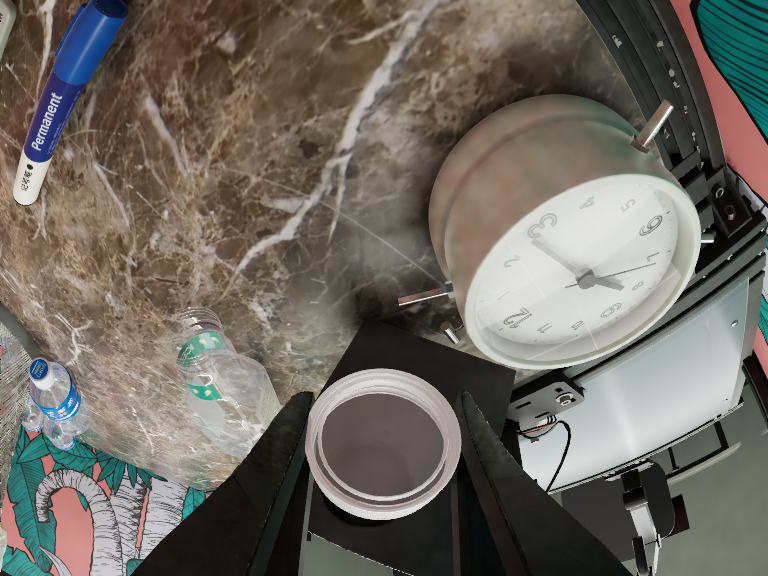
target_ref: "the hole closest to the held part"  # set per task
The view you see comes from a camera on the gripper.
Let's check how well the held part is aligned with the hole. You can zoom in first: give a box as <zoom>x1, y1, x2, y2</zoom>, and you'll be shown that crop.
<zoom>260, 336, 500, 576</zoom>
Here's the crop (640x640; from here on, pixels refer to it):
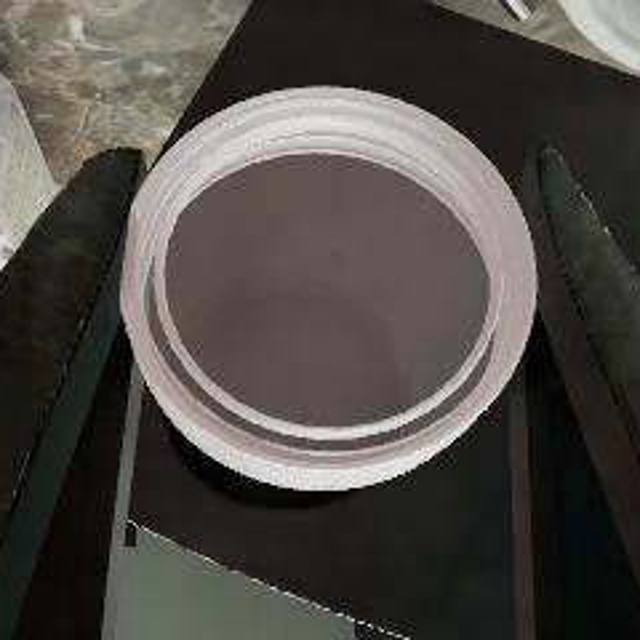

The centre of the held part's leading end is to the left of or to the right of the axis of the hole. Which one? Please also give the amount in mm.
right, 3.3 mm

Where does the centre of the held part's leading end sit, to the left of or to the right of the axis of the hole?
right

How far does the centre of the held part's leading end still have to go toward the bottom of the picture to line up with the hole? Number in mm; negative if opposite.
-4.3

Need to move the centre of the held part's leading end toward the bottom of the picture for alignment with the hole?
no

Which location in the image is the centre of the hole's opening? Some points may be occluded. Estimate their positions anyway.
(283, 389)

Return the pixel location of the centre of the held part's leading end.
(320, 308)

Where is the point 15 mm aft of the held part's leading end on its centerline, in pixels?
(330, 264)

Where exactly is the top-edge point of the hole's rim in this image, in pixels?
(286, 274)

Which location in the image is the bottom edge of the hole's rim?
(281, 510)

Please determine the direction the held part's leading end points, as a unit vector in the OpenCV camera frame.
[-0.07, 0.69, 0.72]

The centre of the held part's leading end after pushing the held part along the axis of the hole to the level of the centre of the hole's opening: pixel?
(303, 413)

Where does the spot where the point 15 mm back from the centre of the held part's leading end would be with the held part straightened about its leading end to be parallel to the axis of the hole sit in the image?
(328, 262)

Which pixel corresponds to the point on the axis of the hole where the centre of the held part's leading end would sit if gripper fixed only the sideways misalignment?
(290, 271)
